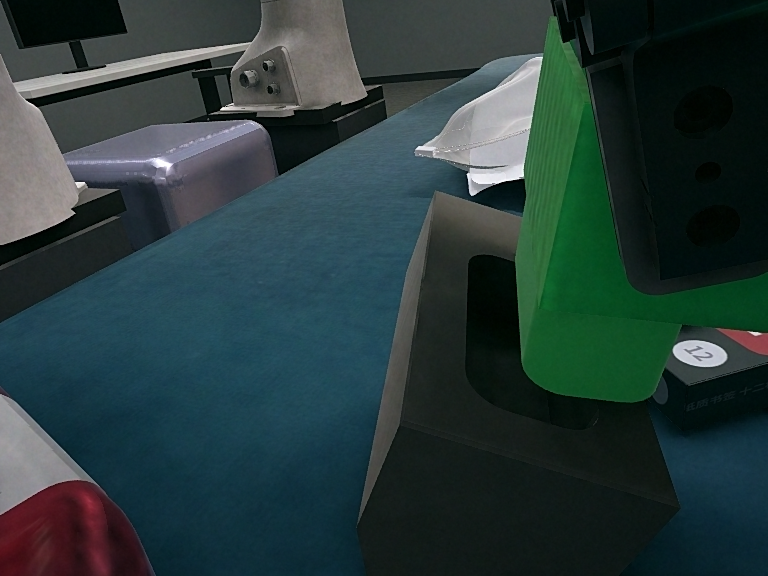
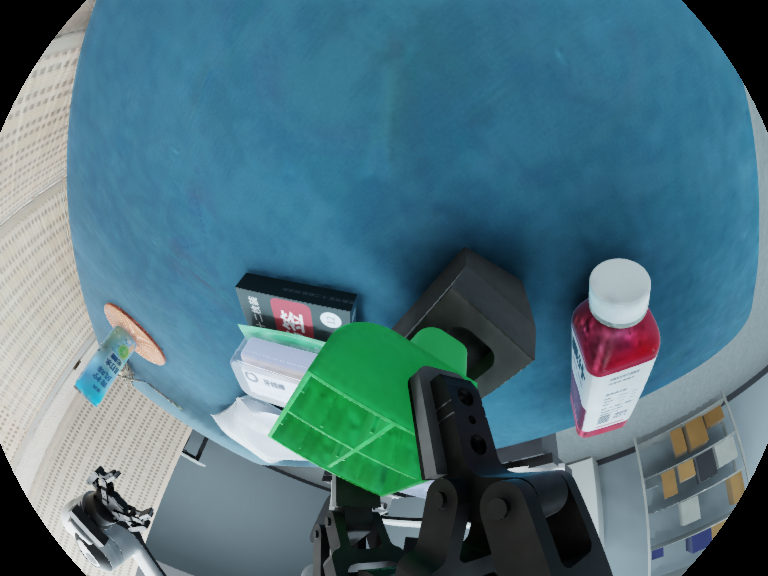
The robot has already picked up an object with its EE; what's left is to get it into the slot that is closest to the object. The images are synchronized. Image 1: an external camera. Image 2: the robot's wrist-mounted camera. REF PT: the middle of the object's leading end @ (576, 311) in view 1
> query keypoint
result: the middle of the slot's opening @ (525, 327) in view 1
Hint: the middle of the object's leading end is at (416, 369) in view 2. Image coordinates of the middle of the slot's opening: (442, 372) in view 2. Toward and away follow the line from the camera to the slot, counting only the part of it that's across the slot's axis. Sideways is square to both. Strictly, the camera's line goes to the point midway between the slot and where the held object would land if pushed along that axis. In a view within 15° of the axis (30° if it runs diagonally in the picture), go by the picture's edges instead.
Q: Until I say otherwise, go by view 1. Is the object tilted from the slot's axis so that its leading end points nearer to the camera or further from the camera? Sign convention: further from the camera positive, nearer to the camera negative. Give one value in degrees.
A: 7
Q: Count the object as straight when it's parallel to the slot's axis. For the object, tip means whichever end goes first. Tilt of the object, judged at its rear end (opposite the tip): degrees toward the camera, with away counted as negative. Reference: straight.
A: 7°
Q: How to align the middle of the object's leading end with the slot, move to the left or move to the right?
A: left
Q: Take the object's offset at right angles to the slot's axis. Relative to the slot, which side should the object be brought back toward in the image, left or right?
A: Left
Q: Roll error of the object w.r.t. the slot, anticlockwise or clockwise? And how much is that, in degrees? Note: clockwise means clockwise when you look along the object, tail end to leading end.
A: 0°
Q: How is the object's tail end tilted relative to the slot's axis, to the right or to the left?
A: left
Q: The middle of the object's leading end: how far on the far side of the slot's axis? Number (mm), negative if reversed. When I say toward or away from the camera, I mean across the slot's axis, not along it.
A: 10
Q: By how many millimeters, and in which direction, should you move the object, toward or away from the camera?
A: 10 mm toward the camera
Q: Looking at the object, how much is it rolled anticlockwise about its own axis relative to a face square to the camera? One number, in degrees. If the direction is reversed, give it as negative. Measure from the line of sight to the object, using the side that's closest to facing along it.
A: 15
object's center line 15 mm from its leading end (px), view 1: (590, 259)
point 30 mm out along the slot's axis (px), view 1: (581, 218)
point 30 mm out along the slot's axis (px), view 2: (421, 410)
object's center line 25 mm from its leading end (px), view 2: (407, 406)
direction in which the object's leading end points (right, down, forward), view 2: [0.25, -0.46, 0.85]
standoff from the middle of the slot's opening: 5 mm
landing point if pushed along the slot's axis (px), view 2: (420, 365)
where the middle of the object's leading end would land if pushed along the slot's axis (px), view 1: (567, 326)
